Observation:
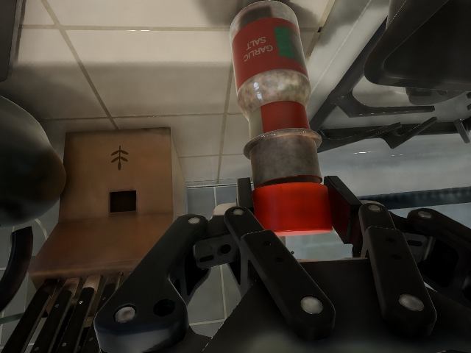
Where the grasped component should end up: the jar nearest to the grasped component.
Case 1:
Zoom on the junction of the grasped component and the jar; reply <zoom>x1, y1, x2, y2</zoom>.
<zoom>240, 150, 360, 270</zoom>
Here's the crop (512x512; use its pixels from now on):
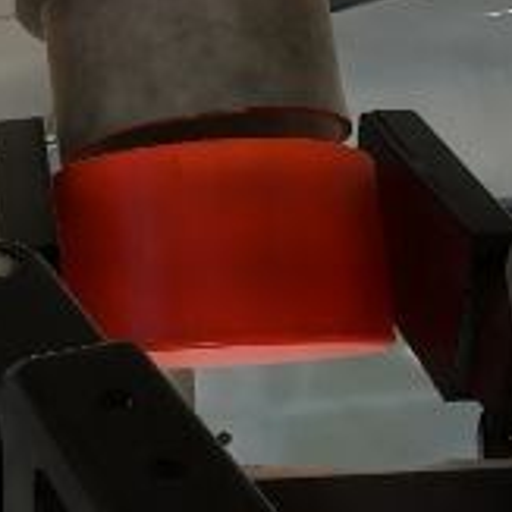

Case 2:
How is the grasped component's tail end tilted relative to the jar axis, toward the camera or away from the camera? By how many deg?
away, 2.3 deg

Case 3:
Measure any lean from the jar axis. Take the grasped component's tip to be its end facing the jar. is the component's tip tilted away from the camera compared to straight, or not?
no

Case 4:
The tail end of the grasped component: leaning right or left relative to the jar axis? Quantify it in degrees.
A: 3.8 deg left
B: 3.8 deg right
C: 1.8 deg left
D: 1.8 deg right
A

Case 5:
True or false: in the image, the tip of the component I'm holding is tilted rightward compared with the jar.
True
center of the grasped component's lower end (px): [204, 176]
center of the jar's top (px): [205, 153]
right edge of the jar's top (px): [354, 130]
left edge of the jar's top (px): [61, 174]
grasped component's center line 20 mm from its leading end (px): [218, 330]
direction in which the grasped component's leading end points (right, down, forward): [-0.04, -0.97, 0.26]
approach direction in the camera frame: [-0.10, -0.95, 0.30]
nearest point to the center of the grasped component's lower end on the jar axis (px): [207, 171]
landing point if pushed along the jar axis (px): [201, 158]
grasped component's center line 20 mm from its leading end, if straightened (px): [228, 328]
